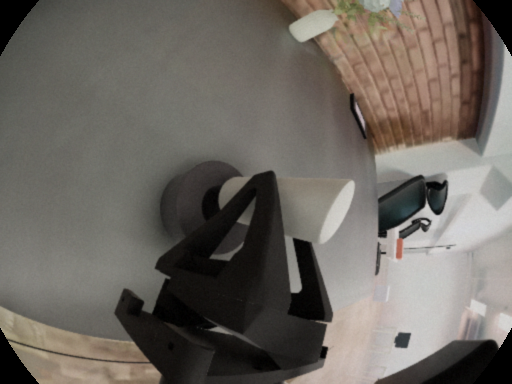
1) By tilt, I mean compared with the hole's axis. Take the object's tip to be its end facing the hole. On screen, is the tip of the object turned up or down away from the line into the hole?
up

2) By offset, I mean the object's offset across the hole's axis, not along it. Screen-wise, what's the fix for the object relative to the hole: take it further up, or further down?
Take it further down on the screen.

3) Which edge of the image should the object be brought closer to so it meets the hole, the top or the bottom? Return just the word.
bottom

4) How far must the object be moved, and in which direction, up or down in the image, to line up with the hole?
5.1 mm down

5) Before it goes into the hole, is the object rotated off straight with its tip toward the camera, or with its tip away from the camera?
It's rotated with its tip away from the camera.

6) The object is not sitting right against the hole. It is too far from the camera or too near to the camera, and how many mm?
Too far from the camera, by 8.7 mm.
